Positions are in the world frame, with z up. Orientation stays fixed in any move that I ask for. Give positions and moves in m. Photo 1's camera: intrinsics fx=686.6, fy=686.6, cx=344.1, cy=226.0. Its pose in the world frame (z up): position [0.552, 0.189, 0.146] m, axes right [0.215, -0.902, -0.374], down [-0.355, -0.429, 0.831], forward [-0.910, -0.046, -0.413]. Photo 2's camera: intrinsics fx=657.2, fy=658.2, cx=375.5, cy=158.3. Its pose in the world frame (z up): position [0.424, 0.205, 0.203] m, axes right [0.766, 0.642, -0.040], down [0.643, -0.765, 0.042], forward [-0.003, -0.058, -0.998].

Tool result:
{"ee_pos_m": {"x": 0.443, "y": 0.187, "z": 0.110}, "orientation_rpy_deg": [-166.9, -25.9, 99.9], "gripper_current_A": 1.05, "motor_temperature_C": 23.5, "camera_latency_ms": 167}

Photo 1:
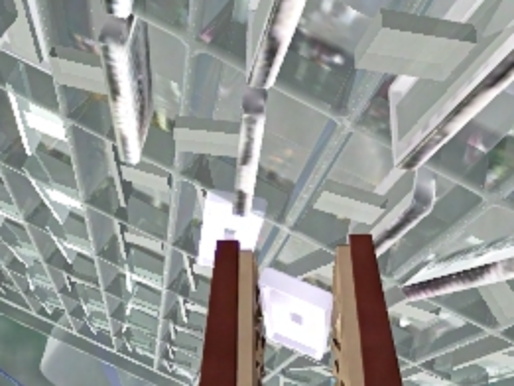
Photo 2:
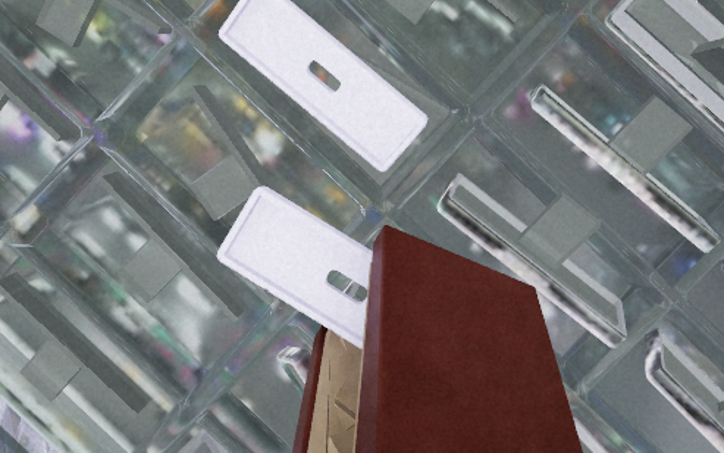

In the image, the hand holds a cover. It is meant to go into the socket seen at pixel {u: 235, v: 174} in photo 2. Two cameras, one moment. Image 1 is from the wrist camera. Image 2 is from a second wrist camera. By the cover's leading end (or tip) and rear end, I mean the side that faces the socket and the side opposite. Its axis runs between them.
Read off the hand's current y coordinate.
0.187 m
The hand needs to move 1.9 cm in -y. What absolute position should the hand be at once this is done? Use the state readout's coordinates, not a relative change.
{"x": 0.443, "y": 0.168, "z": 0.110}
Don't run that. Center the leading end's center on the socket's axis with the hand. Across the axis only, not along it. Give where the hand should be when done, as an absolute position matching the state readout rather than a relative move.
{"x": 0.418, "y": 0.186, "z": 0.110}
